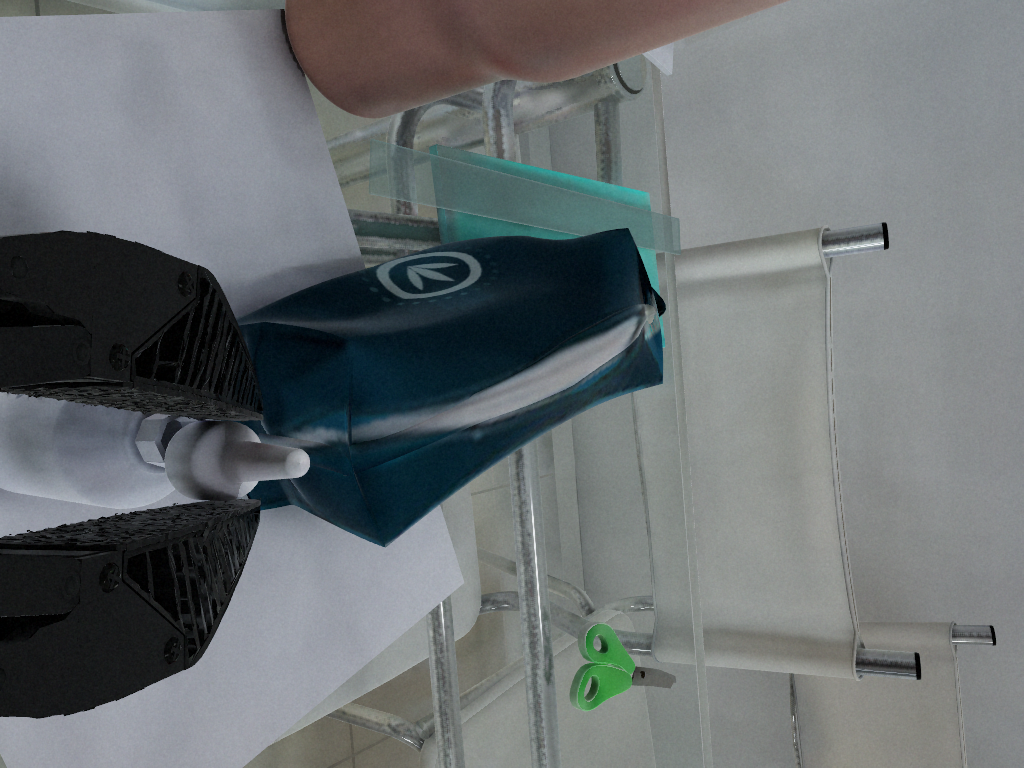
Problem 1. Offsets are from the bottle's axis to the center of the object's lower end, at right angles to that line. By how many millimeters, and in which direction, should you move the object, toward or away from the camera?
3 mm toward the camera
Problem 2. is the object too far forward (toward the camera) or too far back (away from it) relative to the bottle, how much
too far back, 3 mm
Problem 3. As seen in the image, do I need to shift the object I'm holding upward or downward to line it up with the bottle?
upward
